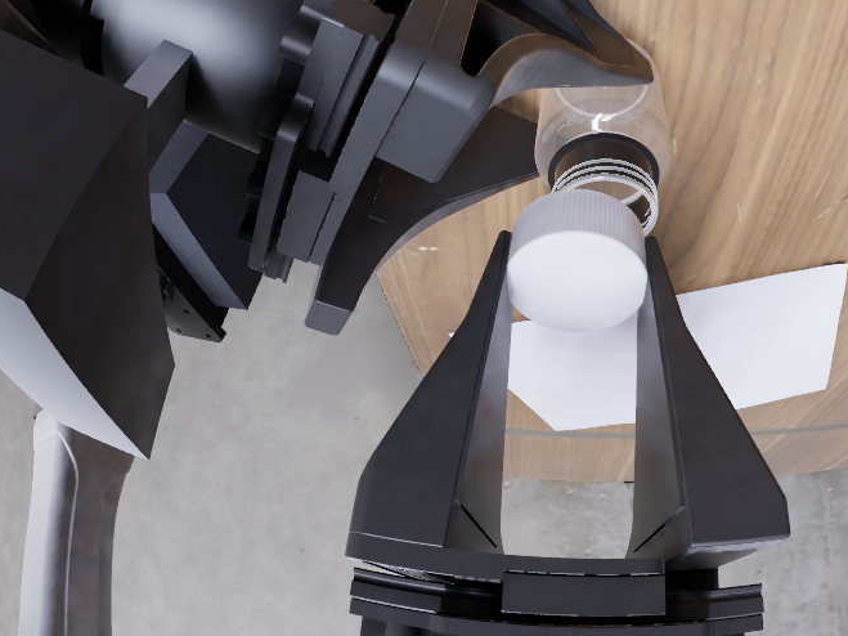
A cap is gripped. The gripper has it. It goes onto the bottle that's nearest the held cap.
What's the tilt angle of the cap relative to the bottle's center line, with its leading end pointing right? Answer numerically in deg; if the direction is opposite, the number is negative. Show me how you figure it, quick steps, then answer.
Leading end at (575, 239)
10 mm back along its center line: (574, 264)
If it were straight, that would be at (574, 268)
The difference has a component of 0.0 px left
At about 3.78 px/mm, that's 0.0 / 3.78 = 0.0 mm
Its rear end leans asin(0.0 / 10) = 0° that way
Answer: 0
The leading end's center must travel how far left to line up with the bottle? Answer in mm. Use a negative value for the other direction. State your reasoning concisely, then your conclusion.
Leading end at (575, 239), bottle at (604, 216)
Gap along the axis ≈ 13.5 mm
Pushed straight on, it lands at (576, 205)
Its miss has a component of 27.6 px left
Scale that way ≈ 3.34 px/mm
Offset = 27.6 / 3.34 = 8.3 mm
Answer: -8.3
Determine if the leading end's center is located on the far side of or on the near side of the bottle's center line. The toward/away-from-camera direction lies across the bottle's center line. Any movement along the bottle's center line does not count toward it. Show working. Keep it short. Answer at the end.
Leading end at (575, 239), bottle at (604, 216)
Gap along the axis ≈ 13.5 mm
Pushed straight on, it lands at (576, 205)
Its miss has a component of 11.2 px to the near side
Scale that way ≈ 2.31 px/mm
Offset = 11.2 / 2.31 = 4.8 mm
Answer: near side
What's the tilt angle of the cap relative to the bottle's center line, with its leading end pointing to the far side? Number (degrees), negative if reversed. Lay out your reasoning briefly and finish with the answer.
If it were straight, the cap would be seen about 50° from end-on
It's seen about 41° from end-on
Its rear end leans 50 - 41 = 9° to the near side, so its leading end points to the far side
Answer: 9
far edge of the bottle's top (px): (602, 251)
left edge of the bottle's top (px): (549, 215)
